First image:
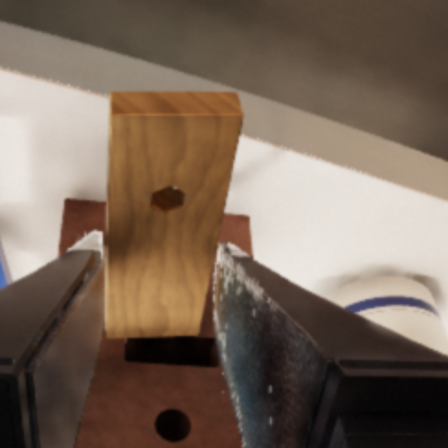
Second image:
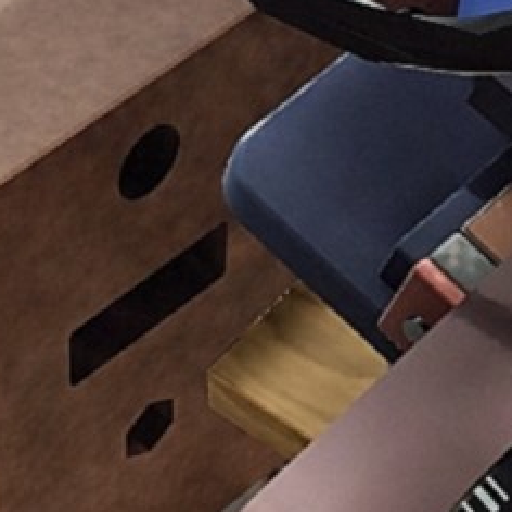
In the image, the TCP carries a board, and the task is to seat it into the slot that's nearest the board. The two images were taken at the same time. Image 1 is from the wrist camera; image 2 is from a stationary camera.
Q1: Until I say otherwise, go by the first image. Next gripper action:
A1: Swing the board's rear end 4° to the right, pivoting on its leading end. Twist it 5° clockwise, as seen from its rear end. Shift the board 7.4 mm to the right and 2.7 mm further from the camera. Then guide it straight in.
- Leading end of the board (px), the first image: [151, 326]
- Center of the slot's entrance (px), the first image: [172, 349]
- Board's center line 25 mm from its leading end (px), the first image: [157, 272]
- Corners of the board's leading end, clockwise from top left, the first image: [104, 315], [195, 312], [199, 336], [106, 339]
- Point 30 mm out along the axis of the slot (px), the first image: [188, 292]
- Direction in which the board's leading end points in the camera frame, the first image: [-0.12, 0.62, 0.78]
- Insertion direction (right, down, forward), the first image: [-0.18, 0.61, 0.77]
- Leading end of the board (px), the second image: [271, 323]
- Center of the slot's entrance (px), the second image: [149, 303]
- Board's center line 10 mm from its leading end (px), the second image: [333, 362]
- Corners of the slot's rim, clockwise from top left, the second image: [68, 334], [227, 218], [225, 274], [70, 389]
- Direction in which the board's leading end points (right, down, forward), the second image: [-0.73, -0.52, 0.44]
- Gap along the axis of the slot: 14.0 mm
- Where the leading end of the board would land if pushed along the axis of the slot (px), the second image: [192, 265]
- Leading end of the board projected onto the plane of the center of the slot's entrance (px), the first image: [146, 351]
